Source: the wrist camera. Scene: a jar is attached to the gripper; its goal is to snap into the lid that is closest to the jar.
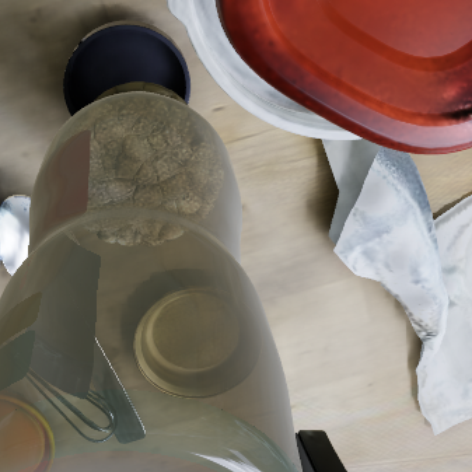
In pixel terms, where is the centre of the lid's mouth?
(126, 87)
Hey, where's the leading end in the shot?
(139, 135)
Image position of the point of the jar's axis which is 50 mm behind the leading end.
(137, 191)
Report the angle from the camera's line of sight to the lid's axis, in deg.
15°
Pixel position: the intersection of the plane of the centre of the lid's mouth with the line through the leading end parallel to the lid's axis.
(140, 124)
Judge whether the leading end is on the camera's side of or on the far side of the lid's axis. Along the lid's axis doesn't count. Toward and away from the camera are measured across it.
Far side
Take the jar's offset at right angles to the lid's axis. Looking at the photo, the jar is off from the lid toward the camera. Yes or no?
No
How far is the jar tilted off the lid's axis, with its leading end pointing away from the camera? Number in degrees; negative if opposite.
-9
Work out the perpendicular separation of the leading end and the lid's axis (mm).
20 mm
